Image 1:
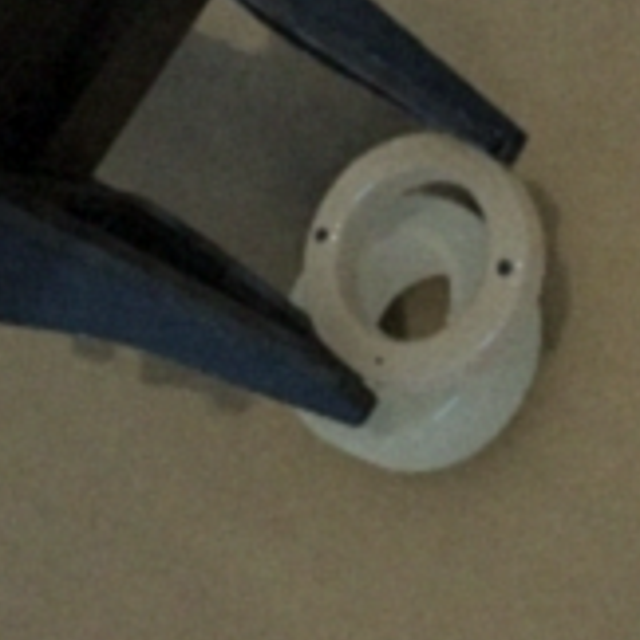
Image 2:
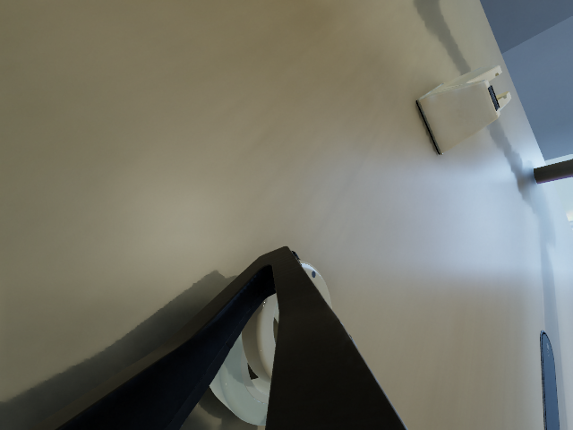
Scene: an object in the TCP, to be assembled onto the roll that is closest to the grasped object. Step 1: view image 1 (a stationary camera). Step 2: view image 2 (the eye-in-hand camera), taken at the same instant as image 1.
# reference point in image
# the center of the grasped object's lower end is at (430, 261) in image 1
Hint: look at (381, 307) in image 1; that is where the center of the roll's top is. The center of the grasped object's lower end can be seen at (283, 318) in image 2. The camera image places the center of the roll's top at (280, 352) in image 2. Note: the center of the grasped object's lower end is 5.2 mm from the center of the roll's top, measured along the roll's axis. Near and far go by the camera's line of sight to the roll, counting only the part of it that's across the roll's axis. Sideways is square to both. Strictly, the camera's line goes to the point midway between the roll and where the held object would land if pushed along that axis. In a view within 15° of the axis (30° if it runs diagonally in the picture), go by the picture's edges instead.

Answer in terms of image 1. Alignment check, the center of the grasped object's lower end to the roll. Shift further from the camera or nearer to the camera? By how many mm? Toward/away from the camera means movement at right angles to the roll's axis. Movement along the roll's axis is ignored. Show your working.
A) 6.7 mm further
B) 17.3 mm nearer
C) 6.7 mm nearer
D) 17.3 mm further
Image 1: leading end at (430, 261), roll at (381, 307)
Image 2: leading end at (283, 318), roll at (280, 352)
Let g be the gap along the axis, d the offset away from image 1's camera, and s the offset downward in image 1
s ≈ -10.5 mm
In image 1 it looks -2.4 mm out along the axis: 0.63 g + 0.77 d + 0.05 s = -2.4
In image 2 it looks -2.3 mm out along the axis: 0.62 g - 0.31 d + 0.72 s = -2.3
Solving: g = 5.2 mm, d = -6.7 mm
=> A
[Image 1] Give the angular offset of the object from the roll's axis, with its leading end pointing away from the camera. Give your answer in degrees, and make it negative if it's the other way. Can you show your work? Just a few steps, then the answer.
If it were straight, the object would be seen about 38° from end-on
It's seen about 30° from end-on
Its back end leans 38 - 30 = 8° nearer to the camera, so its leading end points further from the camera
=> +8
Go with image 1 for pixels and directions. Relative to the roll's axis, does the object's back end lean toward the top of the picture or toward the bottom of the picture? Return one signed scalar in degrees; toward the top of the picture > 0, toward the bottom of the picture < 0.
-8
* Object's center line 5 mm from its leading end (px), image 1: (416, 255)
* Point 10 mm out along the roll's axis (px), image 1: (348, 283)
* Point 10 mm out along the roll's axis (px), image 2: (297, 359)
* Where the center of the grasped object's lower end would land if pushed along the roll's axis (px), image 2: (275, 316)
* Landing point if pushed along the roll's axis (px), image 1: (445, 274)
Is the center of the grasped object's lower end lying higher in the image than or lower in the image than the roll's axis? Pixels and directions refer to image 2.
Higher
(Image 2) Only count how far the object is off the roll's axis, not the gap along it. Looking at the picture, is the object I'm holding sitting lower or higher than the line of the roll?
higher
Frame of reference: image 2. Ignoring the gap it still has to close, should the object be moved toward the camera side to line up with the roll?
No
